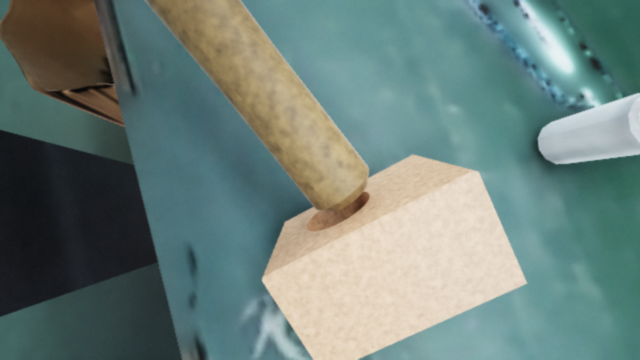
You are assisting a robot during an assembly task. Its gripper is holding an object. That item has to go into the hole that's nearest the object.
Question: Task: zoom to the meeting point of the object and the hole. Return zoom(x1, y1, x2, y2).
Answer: zoom(200, 0, 490, 290)
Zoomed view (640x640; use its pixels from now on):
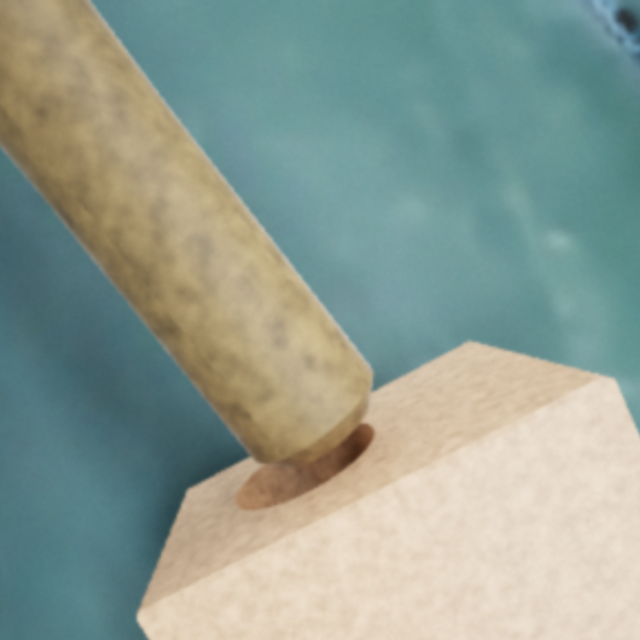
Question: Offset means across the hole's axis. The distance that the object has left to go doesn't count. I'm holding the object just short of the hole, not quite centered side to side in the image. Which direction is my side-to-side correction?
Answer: Leftward.
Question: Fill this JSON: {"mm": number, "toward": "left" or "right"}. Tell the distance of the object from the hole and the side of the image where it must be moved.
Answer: {"mm": 4.8, "toward": "left"}
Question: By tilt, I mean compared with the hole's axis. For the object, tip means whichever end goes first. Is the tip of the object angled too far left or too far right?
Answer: Too far right
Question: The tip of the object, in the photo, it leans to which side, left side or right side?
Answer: right
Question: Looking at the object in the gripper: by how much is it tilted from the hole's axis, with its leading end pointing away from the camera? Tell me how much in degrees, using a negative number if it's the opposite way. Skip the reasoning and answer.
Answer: +5
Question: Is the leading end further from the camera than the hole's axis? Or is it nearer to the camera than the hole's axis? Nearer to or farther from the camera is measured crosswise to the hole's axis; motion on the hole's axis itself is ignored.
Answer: Nearer
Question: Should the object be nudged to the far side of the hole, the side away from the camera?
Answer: Yes
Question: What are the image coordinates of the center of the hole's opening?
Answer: [303, 463]
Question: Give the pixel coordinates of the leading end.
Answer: [324, 429]
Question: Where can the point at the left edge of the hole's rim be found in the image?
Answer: [234, 501]
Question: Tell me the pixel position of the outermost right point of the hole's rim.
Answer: [372, 426]
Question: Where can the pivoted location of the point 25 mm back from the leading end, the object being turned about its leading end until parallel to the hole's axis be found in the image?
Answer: [230, 256]
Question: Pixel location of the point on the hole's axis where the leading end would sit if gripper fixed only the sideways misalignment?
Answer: [289, 439]
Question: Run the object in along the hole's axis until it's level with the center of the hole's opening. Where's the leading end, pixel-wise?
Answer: [338, 455]
